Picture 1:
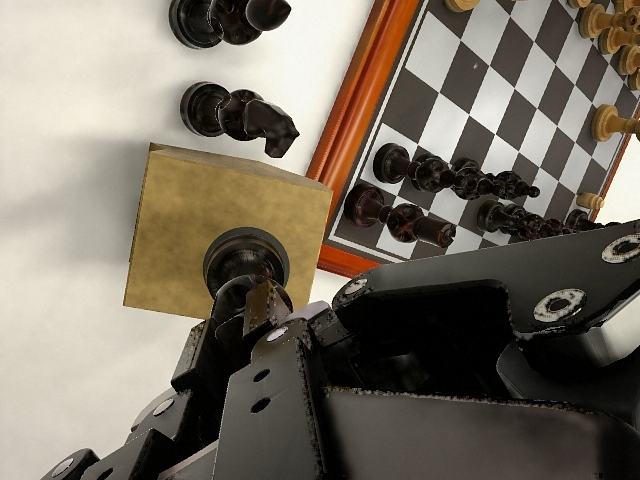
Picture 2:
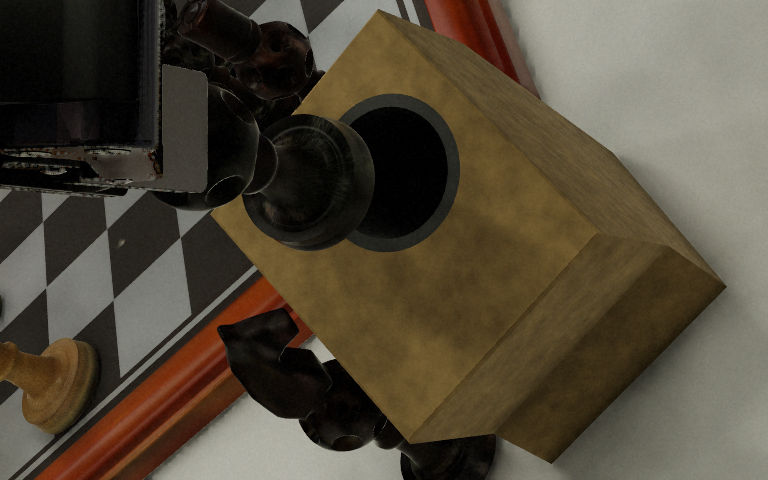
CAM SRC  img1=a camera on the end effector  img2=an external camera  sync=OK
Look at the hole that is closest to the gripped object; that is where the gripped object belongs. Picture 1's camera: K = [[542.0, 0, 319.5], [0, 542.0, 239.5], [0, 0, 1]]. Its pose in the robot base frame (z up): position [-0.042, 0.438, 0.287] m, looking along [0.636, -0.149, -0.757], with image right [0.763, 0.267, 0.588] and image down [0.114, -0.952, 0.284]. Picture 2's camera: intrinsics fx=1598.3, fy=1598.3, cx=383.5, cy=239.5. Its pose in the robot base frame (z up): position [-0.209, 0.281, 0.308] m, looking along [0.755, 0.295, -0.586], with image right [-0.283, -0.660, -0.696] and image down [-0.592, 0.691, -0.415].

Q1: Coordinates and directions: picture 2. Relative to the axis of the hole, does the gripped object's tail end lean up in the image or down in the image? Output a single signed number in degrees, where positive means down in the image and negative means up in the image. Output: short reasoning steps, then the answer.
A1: Leading end at (316, 185)
30 mm back along its center line: (245, 158)
If it were straight, that would be at (244, 172)
The difference has a component of 13.4 px up in the image
At about 4.87 px/mm, that's 13.4 / 4.87 = 2.8 mm
Its tail end leans asin(2.8 / 30) = 5° that way, so its leading end points down in the image
Final answer: -5
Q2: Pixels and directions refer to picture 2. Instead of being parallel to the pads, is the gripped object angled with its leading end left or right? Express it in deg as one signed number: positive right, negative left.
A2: 0
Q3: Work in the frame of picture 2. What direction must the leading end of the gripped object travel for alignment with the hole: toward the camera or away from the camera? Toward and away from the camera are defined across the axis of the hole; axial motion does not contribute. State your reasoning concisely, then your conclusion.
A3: Picture 2: leading end at (316, 185), hole at (387, 172)
Picture 1: leading end at (245, 271), hole at (246, 269)
Let g be the gap along the axis, d the offset away from picture 2's camera, and s the offset downward in picture 2
s ≈ 5.9 mm
In picture 2 it looks 14.8 mm out along the axis: 0.47 g + 0.89 d - 0.01 s = 14.8
In picture 1 it looks -0.5 mm across the axis (right is positive): 0.91 d - 0.41 s = -0.5
Solving: g = 27.6 mm, d = 2.1 mm
Final answer: Toward
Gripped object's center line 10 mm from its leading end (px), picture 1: (246, 280)
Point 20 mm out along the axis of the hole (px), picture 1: (246, 281)
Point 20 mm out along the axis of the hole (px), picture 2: (347, 164)
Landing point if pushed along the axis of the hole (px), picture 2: (375, 195)
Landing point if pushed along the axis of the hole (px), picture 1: (246, 255)
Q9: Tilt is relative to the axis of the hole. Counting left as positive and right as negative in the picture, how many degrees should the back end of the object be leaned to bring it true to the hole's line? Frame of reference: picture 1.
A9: 2°
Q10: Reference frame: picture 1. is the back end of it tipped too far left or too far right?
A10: right
